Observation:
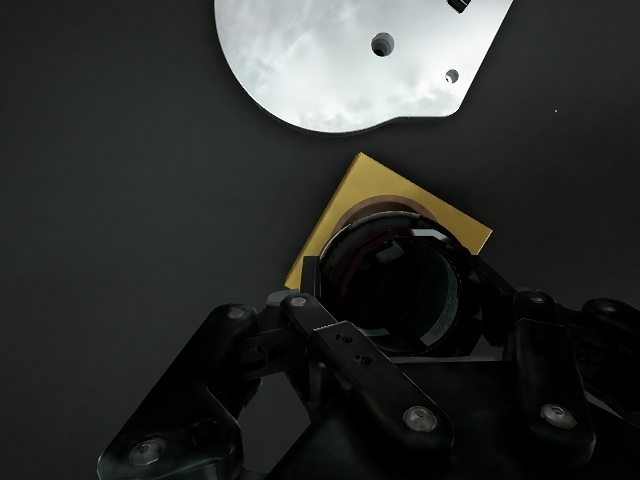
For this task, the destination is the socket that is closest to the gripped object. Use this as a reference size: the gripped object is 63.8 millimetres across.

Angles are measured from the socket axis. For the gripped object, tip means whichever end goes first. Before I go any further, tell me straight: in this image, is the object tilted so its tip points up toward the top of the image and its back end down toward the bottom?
No
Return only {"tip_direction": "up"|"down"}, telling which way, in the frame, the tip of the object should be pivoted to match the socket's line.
{"tip_direction": "up"}
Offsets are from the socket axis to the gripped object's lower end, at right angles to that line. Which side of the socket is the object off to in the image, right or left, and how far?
Left, 13 mm
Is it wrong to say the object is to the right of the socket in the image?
Yes
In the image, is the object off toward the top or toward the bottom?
Bottom
